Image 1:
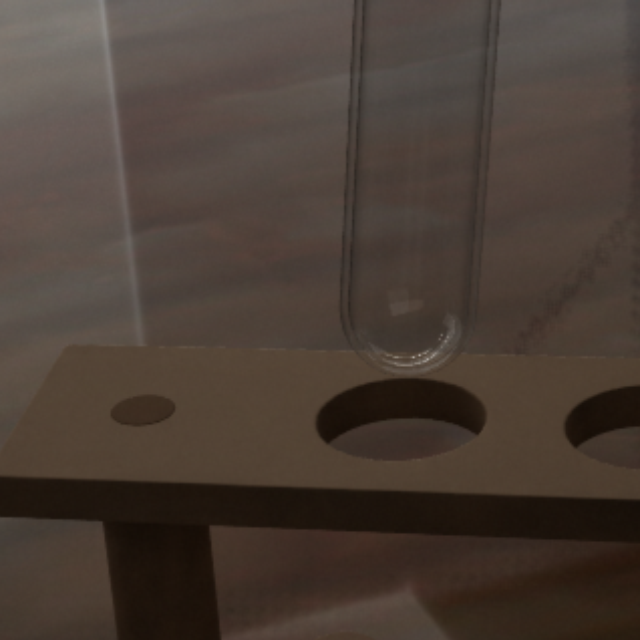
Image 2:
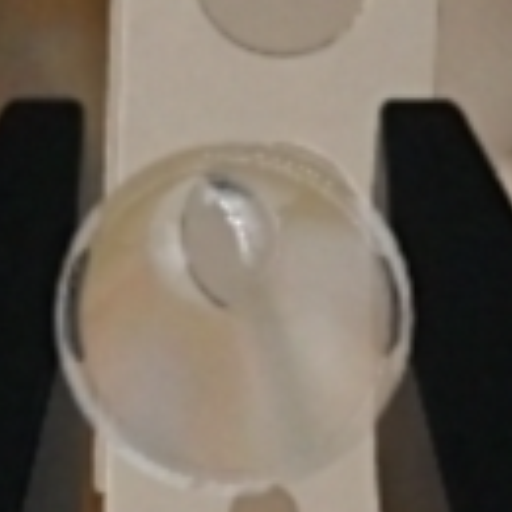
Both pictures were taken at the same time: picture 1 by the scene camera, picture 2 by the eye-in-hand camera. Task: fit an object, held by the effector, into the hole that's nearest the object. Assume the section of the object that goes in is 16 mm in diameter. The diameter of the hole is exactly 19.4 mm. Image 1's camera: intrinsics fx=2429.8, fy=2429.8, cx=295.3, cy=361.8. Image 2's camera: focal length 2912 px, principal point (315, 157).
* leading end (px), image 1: (404, 370)
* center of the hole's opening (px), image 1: (401, 418)
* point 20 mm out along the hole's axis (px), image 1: (391, 260)
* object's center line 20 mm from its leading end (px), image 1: (414, 212)
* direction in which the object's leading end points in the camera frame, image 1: [-0.04, 0.90, 0.44]
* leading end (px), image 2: (214, 239)
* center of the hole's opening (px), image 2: (274, 233)
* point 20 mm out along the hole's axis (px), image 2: (286, 257)
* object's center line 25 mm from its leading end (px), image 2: (215, 244)
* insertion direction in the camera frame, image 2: [-0.07, -0.10, 0.99]
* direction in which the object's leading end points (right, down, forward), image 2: [-0.04, 0.01, 1.00]
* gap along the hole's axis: 2.8 mm
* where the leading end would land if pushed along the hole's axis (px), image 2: (213, 235)
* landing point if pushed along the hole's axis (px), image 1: (405, 391)
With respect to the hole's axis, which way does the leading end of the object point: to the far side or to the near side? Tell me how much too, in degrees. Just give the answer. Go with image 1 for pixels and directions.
1 degree to the near side
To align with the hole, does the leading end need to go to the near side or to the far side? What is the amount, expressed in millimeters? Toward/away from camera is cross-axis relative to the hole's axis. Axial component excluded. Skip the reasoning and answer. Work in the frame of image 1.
6.5 mm to the near side
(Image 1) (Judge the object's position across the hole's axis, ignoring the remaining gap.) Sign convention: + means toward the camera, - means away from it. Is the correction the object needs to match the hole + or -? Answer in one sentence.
The correction is +.
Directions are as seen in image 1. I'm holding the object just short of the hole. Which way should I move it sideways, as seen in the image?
Left.
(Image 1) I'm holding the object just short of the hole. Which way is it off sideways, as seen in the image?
Right.
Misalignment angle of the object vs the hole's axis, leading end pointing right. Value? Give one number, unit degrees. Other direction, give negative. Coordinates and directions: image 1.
-6
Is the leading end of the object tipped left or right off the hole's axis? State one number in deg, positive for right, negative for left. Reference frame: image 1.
-6
